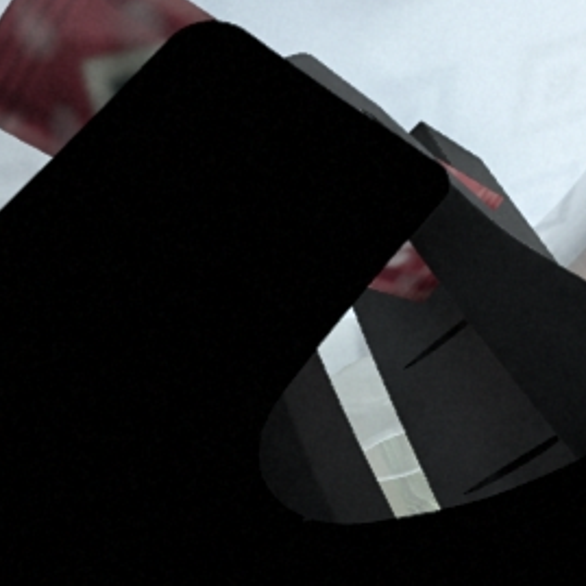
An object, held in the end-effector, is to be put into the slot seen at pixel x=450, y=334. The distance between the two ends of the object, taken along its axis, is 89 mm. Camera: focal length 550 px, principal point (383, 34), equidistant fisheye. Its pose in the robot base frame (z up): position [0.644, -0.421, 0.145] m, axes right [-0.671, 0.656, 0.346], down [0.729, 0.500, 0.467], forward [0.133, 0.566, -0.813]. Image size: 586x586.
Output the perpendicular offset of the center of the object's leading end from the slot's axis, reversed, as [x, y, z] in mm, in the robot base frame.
[13.2, 0.0, 9.8]

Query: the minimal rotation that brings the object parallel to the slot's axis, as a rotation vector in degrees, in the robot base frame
[-1, 0, 0]

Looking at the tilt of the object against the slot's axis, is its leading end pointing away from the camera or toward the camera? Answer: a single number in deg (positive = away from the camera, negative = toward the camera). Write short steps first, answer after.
If it were straight, the object would be seen about 37° from end-on
It's seen about 38° from end-on
Its back end leans 38 - 37 = 1° away from the camera, so its leading end points toward the camera
Answer: -1

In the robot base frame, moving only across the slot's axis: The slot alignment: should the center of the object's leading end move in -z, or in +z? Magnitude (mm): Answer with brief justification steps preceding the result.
Move down in the image ≈ 16.4 mm, along [0.79, 0.00, 0.62]
Move away from the camera ≈ 0.5 mm, along [0.62, 0.00, -0.79]
z: 16.4 × 0.62 + 0.5 × -0.79 = 9.8 mm
Answer: +z, 9.8 mm

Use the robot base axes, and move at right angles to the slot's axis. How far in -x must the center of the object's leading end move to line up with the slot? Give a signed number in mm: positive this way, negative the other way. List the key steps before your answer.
Move down in the image ≈ 16.4 mm, along [0.79, 0.00, 0.62]
Move away from the camera ≈ 0.5 mm, along [0.62, 0.00, -0.79]
x: 16.4 × 0.79 + 0.5 × 0.62 = 13.3 mm
Answer: -13.3

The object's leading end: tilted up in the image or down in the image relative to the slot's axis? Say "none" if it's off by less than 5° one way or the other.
none

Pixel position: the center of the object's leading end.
(463, 252)

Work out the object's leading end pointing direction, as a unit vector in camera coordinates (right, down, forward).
[0.66, 0.51, 0.55]

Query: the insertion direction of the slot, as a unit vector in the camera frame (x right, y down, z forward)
[0.66, 0.50, 0.57]

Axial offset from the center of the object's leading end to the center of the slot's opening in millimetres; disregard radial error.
4.7 mm

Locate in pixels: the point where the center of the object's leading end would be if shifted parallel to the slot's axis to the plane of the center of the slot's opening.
(476, 257)

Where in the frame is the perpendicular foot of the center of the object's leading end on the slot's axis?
(436, 331)

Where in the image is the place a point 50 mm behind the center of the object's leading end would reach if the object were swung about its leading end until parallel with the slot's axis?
(255, 161)
